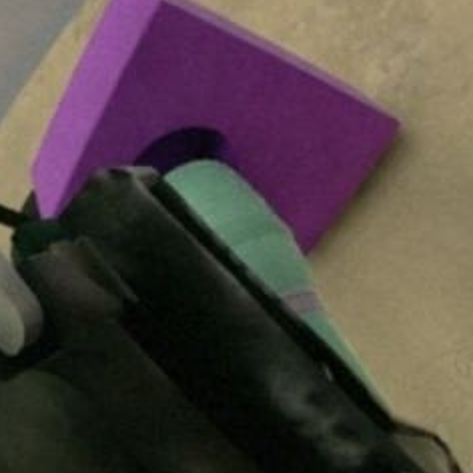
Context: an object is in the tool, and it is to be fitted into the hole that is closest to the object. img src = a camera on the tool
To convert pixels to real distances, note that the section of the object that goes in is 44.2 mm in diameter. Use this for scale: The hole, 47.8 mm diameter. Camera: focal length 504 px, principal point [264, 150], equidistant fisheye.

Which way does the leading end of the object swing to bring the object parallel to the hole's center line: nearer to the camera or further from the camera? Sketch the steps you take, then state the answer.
Leading end at [187, 191]
10 mm back along its center line: [198, 210]
If it were straight, that would be at [198, 207]
The difference has a component of 2.8 px further from the camera
At about 1.88 px/mm, that's 2.8 / 1.88 = 1.5 mm
Its back end leans asin(1.5 / 10) = 9° that way, so its leading end points nearer to the camera
Answer: Further

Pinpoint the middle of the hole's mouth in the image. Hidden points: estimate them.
[183, 180]

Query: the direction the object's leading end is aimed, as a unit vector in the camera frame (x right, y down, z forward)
[-0.49, -0.65, 0.59]

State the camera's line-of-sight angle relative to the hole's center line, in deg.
43°

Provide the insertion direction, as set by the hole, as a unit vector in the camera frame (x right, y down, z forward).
[-0.49, -0.53, 0.69]

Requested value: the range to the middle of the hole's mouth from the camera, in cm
19.5 cm

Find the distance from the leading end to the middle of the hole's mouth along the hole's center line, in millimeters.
6.2 mm

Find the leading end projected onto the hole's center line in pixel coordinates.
[189, 189]
